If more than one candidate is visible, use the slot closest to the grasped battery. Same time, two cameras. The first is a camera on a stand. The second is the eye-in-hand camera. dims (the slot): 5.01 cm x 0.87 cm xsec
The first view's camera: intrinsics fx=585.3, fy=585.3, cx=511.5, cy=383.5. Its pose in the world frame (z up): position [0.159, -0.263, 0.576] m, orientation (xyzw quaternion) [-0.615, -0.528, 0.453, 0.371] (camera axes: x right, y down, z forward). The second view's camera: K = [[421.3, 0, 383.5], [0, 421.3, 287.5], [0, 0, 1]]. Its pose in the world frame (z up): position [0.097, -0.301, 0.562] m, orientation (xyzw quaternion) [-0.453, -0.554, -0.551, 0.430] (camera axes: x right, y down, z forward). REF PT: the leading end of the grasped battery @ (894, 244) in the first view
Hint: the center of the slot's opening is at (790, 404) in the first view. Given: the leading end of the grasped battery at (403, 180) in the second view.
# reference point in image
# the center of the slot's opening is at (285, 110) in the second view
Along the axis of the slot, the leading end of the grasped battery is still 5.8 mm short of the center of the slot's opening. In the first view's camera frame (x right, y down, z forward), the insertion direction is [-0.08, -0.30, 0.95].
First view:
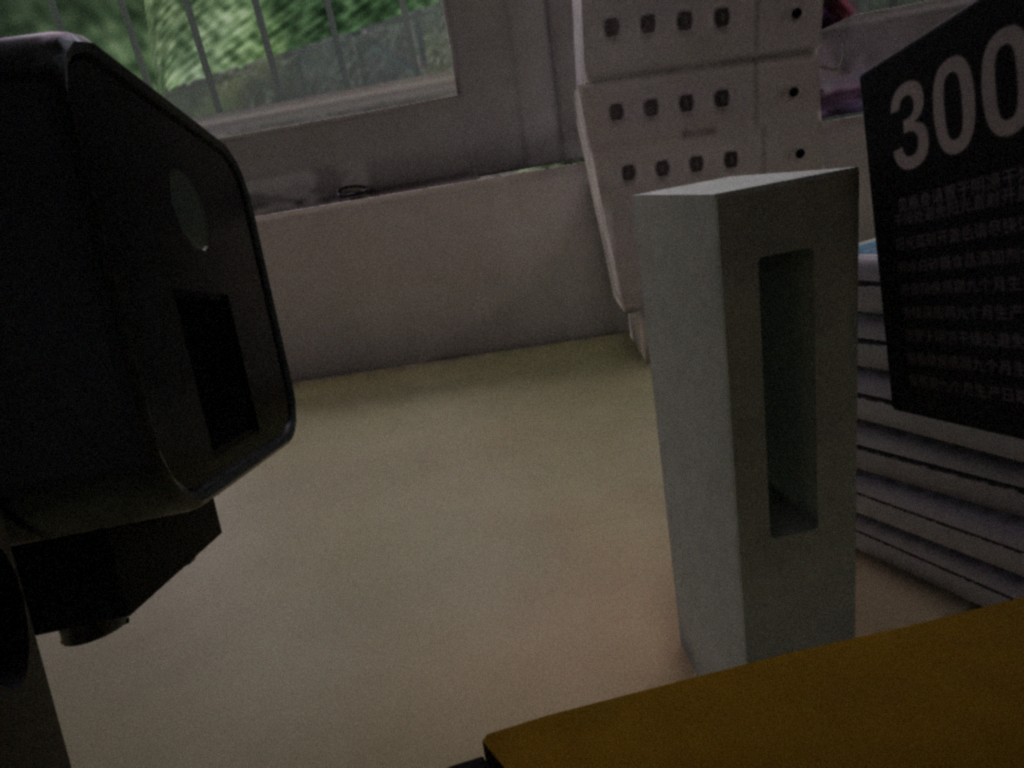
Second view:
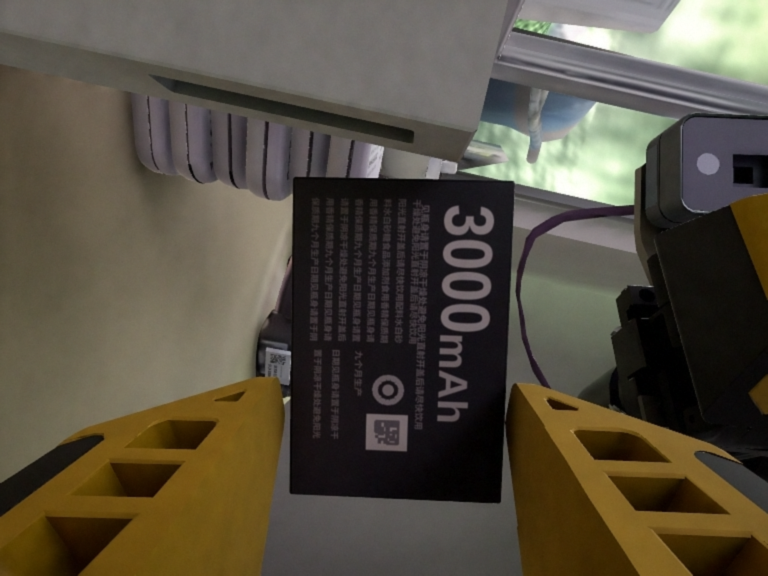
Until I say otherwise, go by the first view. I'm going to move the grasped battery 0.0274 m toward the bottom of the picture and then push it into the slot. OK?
Not yet. Swing the grasped battery's tail end 10° toward the bottom of the picture and 6° further from the camera, pivoting on its leading end. Then make that move, and slide it straight in.
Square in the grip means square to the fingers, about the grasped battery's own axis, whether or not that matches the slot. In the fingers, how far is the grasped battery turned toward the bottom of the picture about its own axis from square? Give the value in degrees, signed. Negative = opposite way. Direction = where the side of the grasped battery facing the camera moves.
0
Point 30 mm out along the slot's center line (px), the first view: (928, 491)
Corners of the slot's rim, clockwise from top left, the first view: (757, 257), (813, 246), (817, 529), (770, 538)
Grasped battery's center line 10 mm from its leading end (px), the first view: (949, 235)
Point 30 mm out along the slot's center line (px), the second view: (254, 264)
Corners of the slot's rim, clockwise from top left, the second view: (145, 73), (414, 130), (413, 144), (171, 92)
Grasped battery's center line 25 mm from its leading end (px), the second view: (399, 293)
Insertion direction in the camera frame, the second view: [0.22, -0.97, -0.08]
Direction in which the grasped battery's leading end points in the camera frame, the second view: [0.03, -1.00, -0.06]
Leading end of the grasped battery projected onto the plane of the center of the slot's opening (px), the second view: (408, 153)
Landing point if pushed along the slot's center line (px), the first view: (868, 241)
